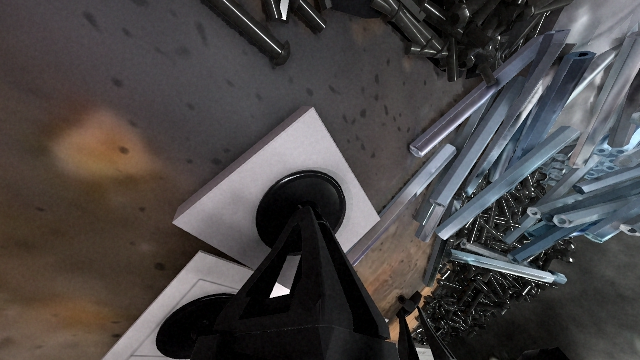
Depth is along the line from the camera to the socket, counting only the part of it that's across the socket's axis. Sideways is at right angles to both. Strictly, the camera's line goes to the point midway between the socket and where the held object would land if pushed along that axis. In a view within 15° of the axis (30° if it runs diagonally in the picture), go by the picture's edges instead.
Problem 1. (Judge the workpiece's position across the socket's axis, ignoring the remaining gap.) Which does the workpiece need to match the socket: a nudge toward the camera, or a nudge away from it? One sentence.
It needs a nudge away from the camera.
